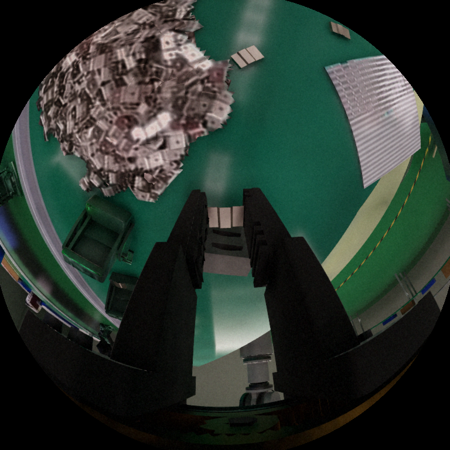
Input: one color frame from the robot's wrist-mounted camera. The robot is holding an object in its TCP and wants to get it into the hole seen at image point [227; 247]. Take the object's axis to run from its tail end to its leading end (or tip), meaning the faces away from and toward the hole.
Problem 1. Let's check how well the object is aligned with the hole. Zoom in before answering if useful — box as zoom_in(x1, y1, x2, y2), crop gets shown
zoom_in(160, 170, 270, 280)
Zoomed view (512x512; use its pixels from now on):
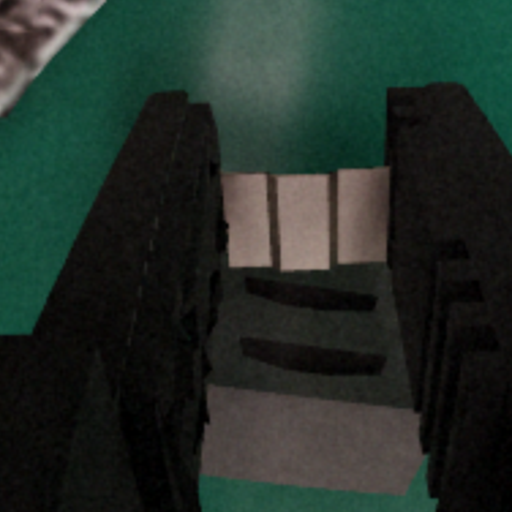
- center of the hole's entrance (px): [314, 359]
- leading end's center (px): [312, 261]
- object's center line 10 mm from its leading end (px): [310, 170]
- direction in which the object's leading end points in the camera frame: [0.03, 0.83, 0.55]
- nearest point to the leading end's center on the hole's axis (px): [354, 232]
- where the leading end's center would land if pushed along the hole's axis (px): [276, 392]

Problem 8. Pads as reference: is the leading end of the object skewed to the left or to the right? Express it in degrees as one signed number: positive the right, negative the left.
0.0

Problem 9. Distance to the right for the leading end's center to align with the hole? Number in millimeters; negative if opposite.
3.3

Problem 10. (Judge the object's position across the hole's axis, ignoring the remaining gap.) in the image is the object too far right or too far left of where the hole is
too far left

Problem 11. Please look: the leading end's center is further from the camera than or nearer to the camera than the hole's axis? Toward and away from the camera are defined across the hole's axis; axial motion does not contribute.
nearer

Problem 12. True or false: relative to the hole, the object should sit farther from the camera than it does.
True

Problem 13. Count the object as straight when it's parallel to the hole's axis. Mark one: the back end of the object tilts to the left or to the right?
left

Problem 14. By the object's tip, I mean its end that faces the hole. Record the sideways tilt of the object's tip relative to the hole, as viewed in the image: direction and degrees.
Right, 13.8°
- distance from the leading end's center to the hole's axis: 7.8 mm
